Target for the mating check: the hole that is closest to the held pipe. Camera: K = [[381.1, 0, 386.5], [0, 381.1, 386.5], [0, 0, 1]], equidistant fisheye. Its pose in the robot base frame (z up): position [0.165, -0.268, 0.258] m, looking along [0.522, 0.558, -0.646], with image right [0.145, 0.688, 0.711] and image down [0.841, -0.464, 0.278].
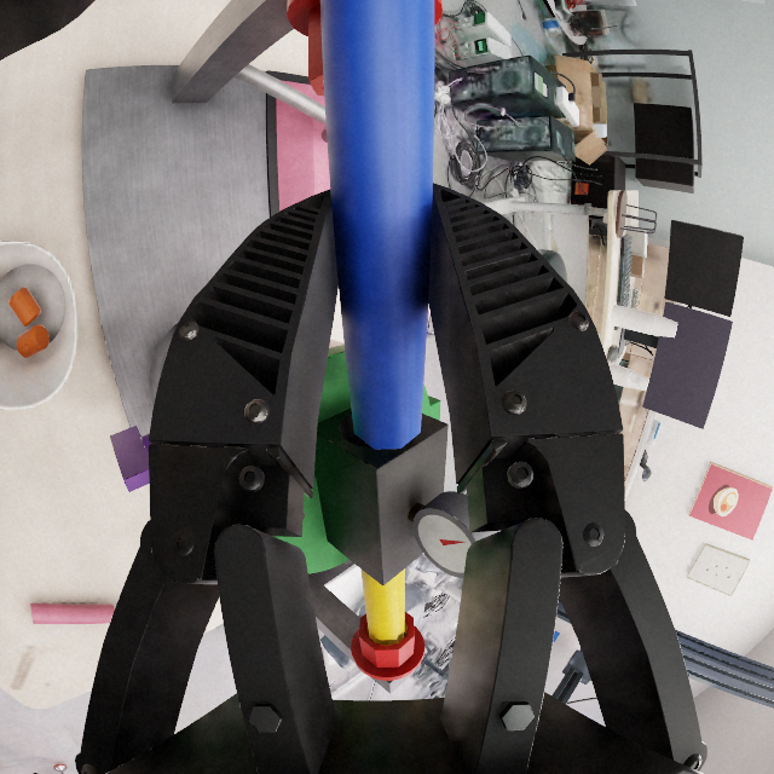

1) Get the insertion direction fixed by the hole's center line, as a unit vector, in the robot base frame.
[0.99, -0.17, -0.01]

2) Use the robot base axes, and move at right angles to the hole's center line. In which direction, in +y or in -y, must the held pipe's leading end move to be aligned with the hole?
+y

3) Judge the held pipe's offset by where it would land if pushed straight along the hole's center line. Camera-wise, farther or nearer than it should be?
Nearer

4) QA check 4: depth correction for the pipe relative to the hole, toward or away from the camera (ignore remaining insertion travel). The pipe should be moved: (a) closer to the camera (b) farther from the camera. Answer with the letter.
b

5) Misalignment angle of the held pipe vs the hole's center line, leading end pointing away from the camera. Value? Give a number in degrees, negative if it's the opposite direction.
+16

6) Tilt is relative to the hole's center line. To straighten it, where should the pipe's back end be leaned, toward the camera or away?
It should be leaned away from the camera.

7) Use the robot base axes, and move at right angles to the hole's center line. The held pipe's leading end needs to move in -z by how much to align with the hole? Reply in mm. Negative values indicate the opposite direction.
+10.7

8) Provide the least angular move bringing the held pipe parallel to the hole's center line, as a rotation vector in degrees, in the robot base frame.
[-2, -11, -12]

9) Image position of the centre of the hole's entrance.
[377, 426]

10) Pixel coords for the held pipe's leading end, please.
[387, 426]

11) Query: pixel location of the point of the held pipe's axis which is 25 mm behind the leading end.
[385, 368]

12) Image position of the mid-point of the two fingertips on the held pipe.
[381, 229]

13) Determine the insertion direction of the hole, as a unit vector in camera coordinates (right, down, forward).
[0.02, 0.91, 0.42]

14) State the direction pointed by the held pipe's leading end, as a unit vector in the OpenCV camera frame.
[0.02, 0.75, 0.66]

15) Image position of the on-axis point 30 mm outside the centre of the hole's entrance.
[375, 350]

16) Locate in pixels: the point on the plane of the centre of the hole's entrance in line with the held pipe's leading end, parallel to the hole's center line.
[387, 442]

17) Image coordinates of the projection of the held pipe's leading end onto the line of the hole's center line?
[377, 410]
